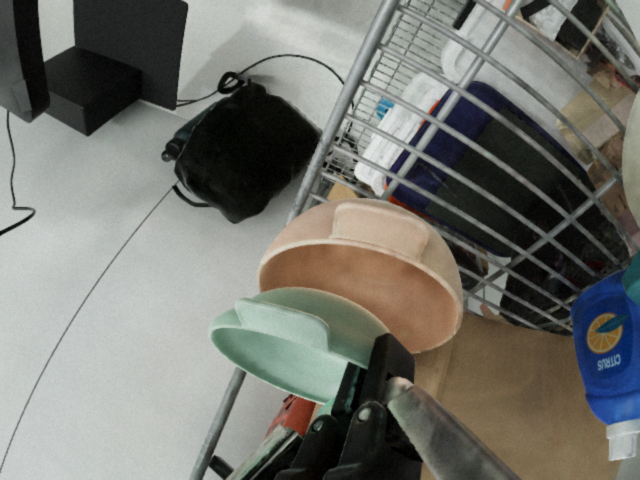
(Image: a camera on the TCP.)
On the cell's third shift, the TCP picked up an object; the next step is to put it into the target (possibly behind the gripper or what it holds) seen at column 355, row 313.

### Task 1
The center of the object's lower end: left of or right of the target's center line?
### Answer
left
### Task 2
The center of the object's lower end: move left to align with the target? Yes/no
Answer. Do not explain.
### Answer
no
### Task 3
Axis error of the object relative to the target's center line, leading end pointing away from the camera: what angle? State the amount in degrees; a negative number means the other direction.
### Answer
0
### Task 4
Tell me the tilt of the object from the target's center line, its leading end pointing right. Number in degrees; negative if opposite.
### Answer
1
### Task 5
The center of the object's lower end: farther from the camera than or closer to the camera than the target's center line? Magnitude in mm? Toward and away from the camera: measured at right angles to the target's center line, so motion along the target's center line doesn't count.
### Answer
18.2 mm farther
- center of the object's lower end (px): [325, 323]
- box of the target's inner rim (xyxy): [260, 245, 458, 354]
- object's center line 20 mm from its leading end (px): [314, 352]
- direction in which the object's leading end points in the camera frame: [0.31, -0.72, 0.63]
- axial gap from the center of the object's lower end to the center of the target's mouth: 3.1 mm
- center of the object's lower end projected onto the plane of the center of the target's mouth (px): [326, 319]
